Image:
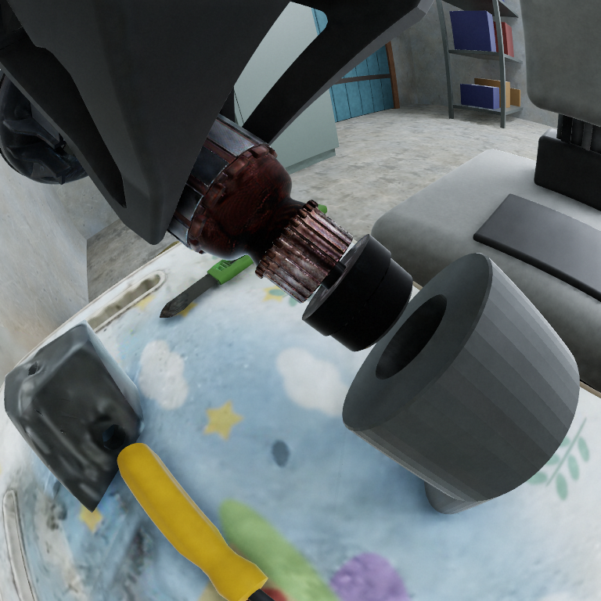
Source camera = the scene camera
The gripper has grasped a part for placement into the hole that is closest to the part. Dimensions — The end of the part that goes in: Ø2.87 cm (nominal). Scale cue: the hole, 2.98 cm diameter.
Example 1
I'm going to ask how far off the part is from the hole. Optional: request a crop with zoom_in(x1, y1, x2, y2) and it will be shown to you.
zoom_in(120, 160, 490, 530)
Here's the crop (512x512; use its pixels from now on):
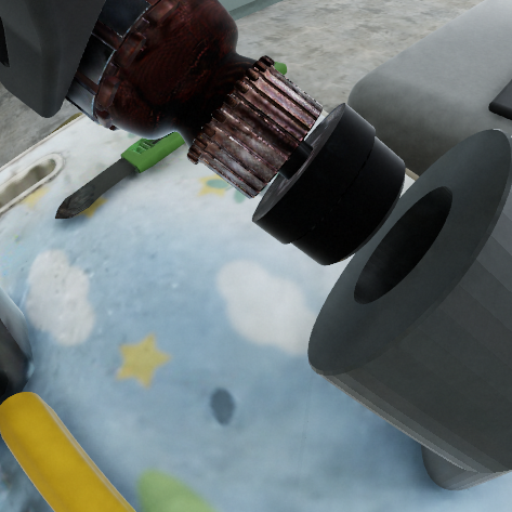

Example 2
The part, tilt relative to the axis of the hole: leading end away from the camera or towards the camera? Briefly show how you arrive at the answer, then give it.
Leading end at x=363, y=214
50 mm back along its center line: x=161, y=58
If it were straight, that would be at x=172, y=66
The difference has a component of 15.9 px towards the camera
At about 2.03 px/mm, that's 15.9 / 2.03 = 7.8 mm
Its rear end leans asin(7.8 / 50) = 9° that way, so its leading end points away from the camera
=> Away

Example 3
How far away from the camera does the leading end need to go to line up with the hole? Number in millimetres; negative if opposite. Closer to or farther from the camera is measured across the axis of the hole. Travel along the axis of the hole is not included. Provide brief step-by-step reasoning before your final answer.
Leading end at x=363, y=214, hole at x=401, y=244
Gap along the axis ≈ 10.1 mm
Pushed straight in, it lands at x=400, y=244
Its miss has a component of 0.1 px away from the camera
Scale that way ≈ 1.4 px/mm
Offset = 0.1 / 1.4 = 0.1 mm
=> -0.1

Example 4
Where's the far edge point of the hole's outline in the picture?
x=387, y=232

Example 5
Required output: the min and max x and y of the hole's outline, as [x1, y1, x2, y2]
[353, 186, 452, 304]

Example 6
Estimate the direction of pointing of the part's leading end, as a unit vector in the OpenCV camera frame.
[0.79, 0.60, 0.08]

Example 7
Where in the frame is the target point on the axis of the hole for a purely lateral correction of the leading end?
x=364, y=213

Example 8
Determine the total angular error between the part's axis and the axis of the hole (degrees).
9°
